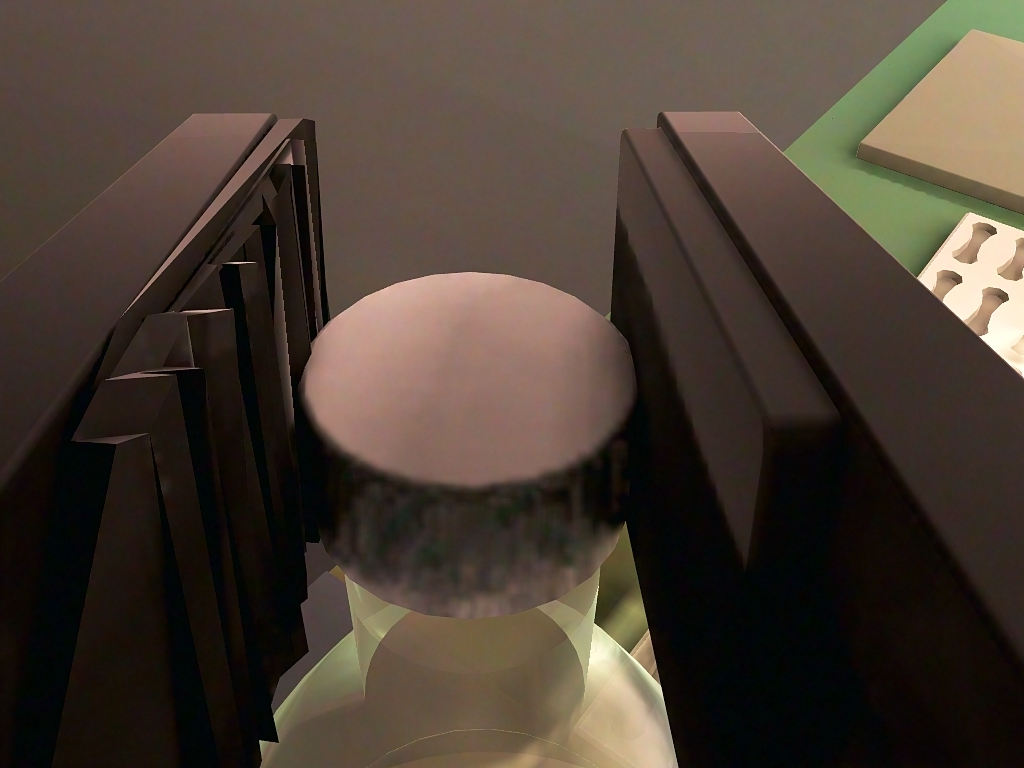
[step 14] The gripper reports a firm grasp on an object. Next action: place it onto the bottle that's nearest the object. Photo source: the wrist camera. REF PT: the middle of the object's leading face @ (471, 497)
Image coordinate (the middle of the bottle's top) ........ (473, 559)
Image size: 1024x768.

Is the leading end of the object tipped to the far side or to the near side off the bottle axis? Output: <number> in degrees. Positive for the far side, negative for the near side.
-2.4

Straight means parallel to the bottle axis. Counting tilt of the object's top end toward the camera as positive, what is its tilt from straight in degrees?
-2.4°

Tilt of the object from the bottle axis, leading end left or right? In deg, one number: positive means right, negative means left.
-0.5
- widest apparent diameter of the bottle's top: 256 px
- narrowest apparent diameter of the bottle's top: 207 px
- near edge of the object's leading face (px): (473, 627)
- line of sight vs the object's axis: 42.7°
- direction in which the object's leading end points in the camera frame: [-0.02, 0.76, 0.65]
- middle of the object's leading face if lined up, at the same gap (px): (471, 496)
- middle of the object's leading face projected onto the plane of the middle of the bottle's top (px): (472, 561)
